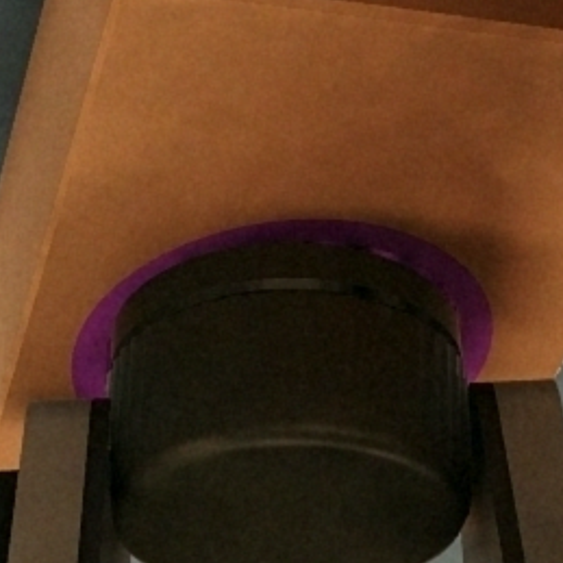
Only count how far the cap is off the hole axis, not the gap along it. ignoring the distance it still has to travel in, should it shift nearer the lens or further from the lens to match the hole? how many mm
further from the lens, 5.7 mm

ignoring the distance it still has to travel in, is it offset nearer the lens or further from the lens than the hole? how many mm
nearer the lens, 5.7 mm

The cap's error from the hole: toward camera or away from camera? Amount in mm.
Toward camera, 5.7 mm.

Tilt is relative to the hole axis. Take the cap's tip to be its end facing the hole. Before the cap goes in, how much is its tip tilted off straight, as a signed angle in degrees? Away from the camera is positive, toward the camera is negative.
-4°

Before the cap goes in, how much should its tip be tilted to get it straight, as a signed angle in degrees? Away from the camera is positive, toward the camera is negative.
+4°

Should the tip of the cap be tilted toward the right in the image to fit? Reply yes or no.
no

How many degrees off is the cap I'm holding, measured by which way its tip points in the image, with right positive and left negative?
7°
